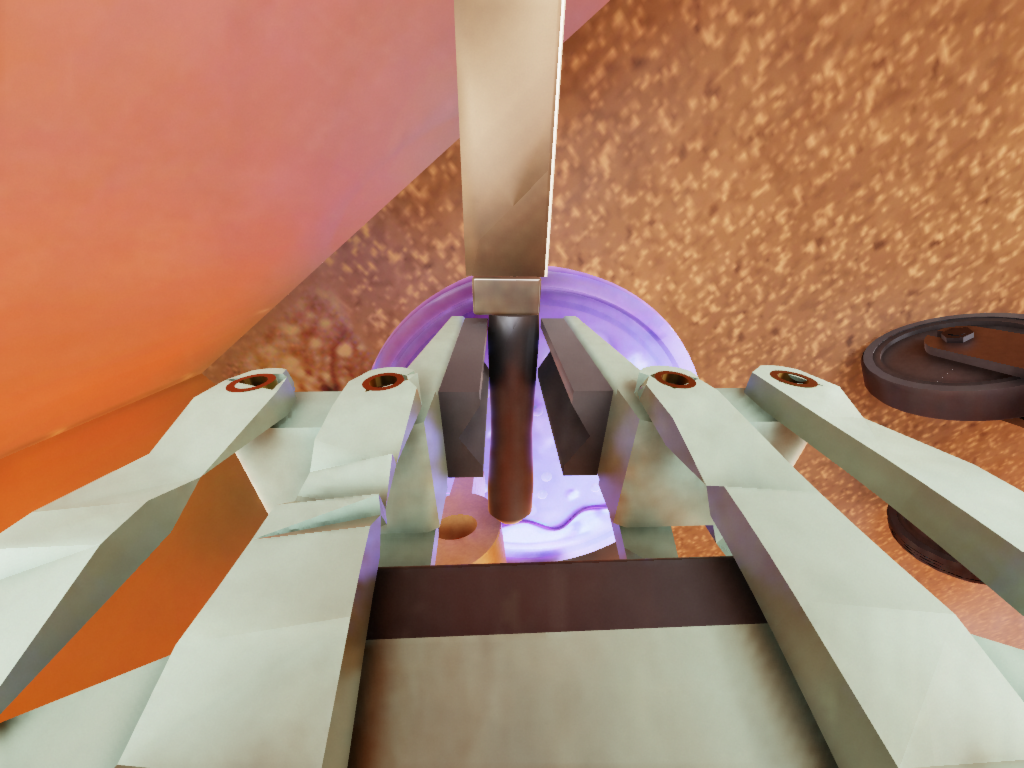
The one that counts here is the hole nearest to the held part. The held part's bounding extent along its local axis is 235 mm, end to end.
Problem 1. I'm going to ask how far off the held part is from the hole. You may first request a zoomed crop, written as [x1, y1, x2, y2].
[410, 350, 640, 580]
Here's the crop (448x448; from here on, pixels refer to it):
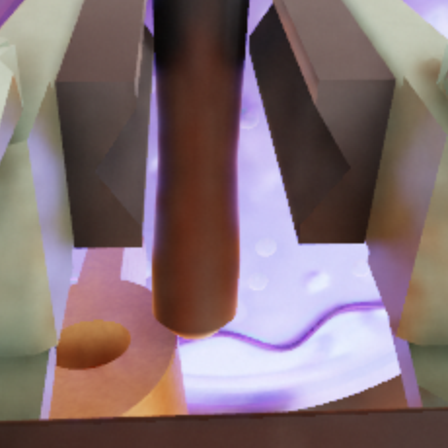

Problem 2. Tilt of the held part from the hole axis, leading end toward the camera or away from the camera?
Away

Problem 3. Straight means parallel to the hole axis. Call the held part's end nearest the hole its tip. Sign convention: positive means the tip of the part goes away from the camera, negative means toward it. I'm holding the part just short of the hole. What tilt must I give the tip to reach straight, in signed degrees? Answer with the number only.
-4

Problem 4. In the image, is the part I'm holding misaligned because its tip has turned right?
No

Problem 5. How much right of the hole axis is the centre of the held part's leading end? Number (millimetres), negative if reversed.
24.6

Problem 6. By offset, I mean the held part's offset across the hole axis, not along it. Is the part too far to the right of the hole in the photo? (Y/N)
Y
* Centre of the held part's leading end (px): [194, 328]
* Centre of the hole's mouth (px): [88, 343]
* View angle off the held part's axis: 38 degrees
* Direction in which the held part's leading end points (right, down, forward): [-0.02, 0.89, 0.46]
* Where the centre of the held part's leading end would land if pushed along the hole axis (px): [195, 336]
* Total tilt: 6 degrees
